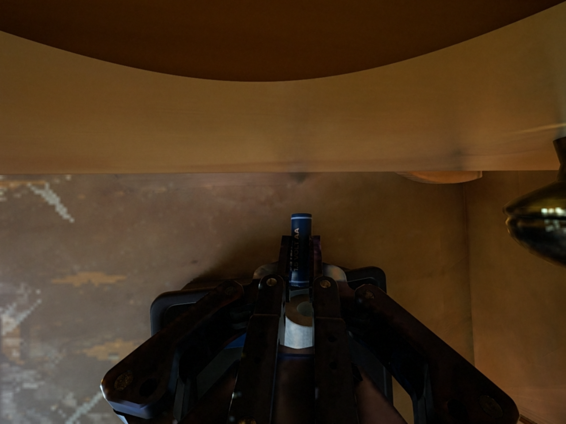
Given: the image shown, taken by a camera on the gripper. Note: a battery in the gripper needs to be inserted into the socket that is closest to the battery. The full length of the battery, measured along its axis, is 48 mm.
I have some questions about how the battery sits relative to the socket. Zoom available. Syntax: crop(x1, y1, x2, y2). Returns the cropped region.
crop(210, 220, 350, 360)
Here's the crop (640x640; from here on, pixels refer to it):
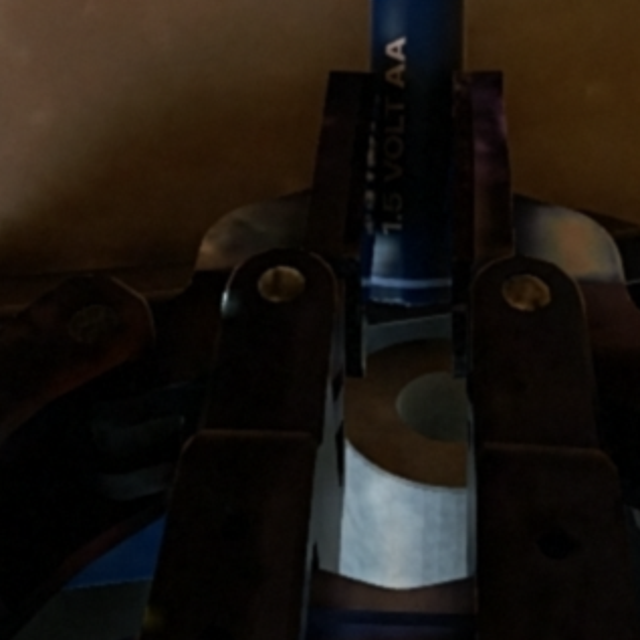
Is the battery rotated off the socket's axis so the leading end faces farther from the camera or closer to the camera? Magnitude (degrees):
closer, 20°
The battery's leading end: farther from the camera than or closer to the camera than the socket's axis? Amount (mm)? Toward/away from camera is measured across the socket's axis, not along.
0 mm
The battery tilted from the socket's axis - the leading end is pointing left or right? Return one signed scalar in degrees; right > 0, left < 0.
+1
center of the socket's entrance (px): (448, 405)
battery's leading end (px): (411, 302)
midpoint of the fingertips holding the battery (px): (414, 123)
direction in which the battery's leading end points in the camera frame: [-0.02, 1.00, -0.08]
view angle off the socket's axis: 53°
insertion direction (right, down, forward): [0.01, 0.96, 0.27]
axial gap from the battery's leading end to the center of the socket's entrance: 17 mm
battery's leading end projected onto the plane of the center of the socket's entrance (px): (409, 403)
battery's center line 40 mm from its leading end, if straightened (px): (415, 43)
